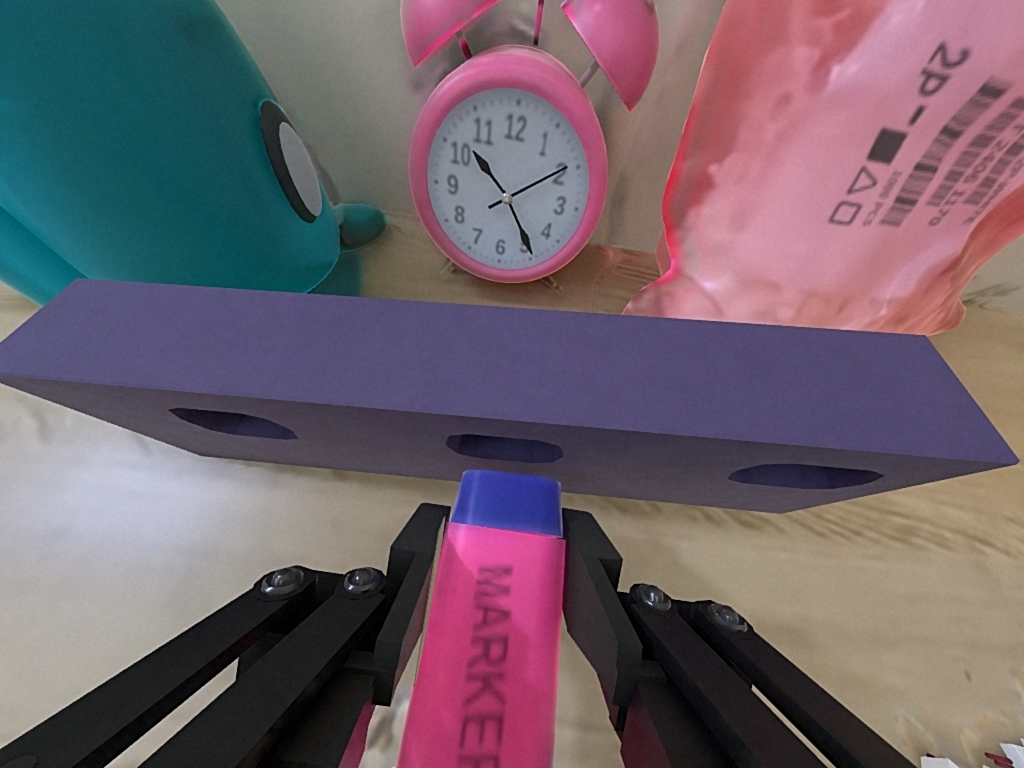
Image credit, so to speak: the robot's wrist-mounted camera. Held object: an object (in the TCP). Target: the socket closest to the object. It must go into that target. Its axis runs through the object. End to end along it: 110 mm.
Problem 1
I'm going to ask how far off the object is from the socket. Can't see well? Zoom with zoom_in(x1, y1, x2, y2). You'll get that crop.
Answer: zoom_in(330, 208, 890, 768)
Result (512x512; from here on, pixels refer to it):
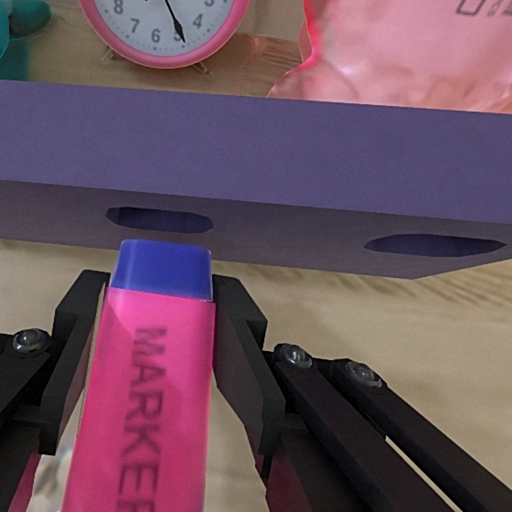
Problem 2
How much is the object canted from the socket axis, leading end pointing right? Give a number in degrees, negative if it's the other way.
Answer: 0.6
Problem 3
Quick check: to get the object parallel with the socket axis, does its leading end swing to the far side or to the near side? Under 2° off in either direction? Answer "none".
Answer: far side
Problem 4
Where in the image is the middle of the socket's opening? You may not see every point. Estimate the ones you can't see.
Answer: [159, 221]
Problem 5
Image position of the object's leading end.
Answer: [165, 247]
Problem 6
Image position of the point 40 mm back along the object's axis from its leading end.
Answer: [142, 458]
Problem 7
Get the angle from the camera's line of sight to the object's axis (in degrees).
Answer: 79.3°
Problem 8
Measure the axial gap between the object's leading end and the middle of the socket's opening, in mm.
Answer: 6.7 mm
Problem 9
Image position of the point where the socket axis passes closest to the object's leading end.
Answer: [156, 246]
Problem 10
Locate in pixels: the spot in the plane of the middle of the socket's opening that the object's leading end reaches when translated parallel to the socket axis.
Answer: [168, 222]
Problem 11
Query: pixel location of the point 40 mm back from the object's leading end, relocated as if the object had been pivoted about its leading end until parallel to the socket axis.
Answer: [144, 464]
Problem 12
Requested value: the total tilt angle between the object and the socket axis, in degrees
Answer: 3.2°
